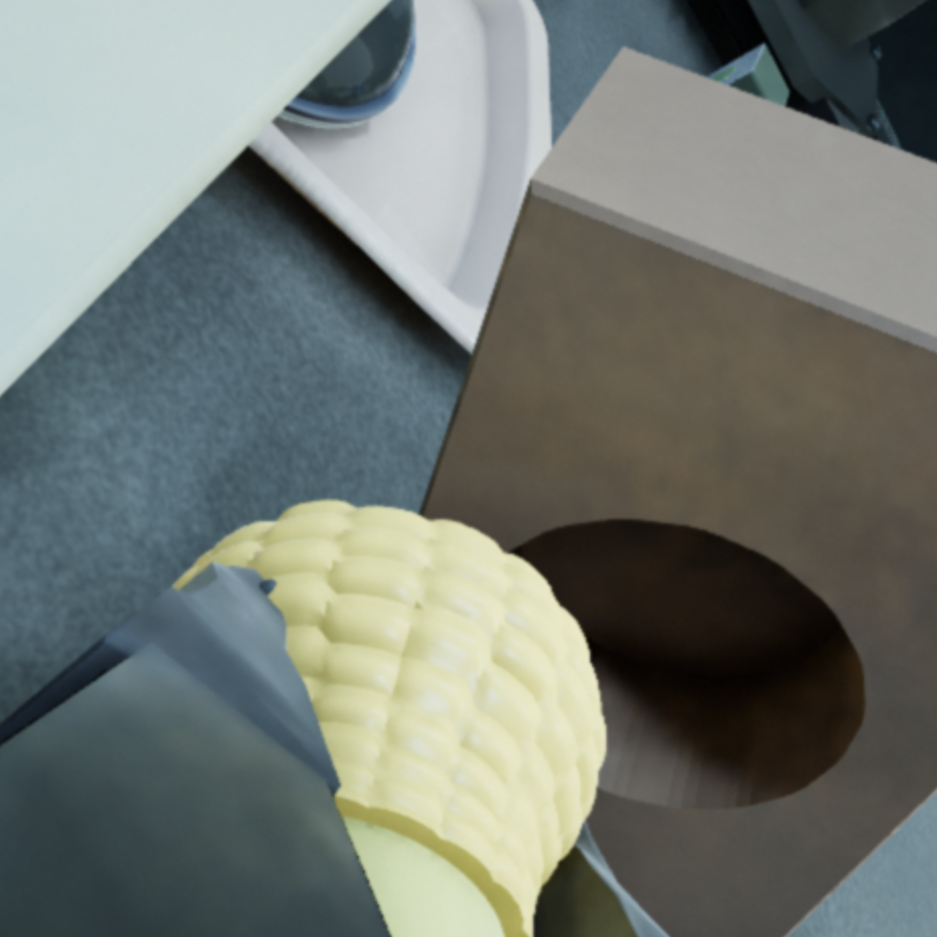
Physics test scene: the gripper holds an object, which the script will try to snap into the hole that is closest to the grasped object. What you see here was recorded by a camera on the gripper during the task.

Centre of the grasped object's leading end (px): (375, 675)
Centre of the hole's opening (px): (651, 677)
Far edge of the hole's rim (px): (596, 788)
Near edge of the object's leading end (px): (416, 500)
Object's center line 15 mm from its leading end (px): (347, 805)
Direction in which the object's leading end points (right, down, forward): [0.14, -0.56, 0.82]
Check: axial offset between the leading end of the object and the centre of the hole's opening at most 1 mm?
No
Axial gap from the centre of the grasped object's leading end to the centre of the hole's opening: 21.0 mm
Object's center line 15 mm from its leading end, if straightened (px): (307, 807)
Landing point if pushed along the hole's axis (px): (449, 533)
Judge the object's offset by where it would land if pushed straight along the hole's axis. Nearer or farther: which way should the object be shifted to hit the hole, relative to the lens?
Farther
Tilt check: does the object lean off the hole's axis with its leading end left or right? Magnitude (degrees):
Left, 12°
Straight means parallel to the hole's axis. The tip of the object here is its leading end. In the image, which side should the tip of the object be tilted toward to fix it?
Right
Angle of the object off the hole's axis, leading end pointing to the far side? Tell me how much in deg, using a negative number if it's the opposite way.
7
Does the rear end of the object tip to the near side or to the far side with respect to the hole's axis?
Near side
